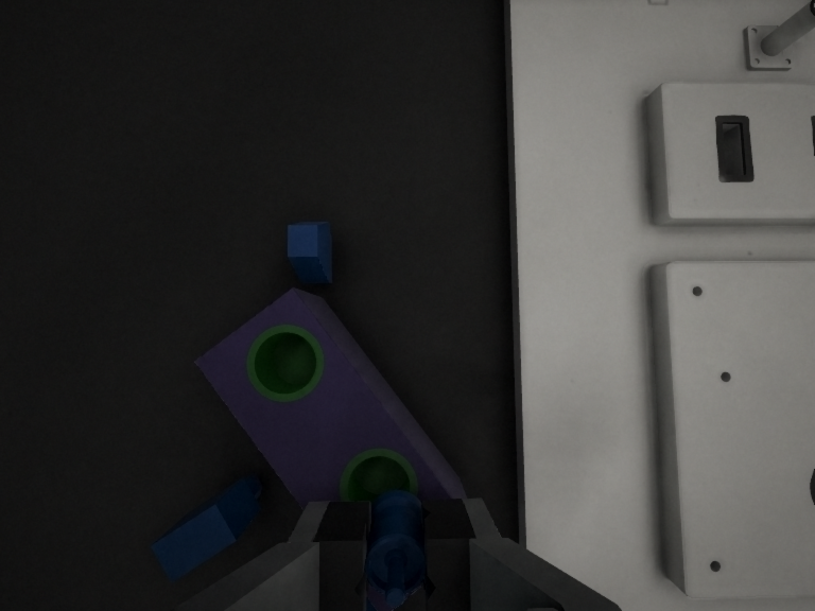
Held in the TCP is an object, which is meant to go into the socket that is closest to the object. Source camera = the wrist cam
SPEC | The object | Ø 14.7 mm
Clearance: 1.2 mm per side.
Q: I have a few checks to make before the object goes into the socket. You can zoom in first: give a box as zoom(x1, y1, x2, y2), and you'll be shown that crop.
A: zoom(240, 351, 500, 611)
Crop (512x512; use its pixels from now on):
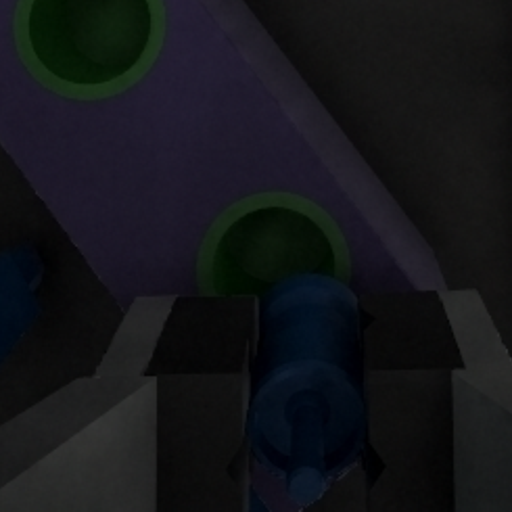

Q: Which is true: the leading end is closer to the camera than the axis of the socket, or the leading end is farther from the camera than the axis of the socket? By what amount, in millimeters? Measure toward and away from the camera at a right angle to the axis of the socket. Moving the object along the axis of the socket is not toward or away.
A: 4.0 mm farther

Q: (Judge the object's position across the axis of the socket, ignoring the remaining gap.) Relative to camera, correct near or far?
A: Near

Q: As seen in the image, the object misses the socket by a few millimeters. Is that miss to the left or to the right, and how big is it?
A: To the right, 5.4 mm

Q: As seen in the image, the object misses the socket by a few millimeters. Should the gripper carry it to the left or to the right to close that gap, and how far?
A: To the left, 5.4 mm

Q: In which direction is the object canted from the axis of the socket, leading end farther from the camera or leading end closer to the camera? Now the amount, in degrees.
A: 6° closer

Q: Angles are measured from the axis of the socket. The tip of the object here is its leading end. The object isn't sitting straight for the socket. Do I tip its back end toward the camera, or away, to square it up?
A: Toward
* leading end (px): (309, 325)
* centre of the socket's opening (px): (273, 270)
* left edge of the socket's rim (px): (212, 265)
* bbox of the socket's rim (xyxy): [211, 207, 335, 333]
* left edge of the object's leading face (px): (252, 322)
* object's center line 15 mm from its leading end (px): (307, 422)
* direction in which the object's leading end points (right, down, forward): [-0.02, -0.03, 1.00]
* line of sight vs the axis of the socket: 26°
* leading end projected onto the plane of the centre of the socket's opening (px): (309, 302)
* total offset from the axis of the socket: 6.7 mm
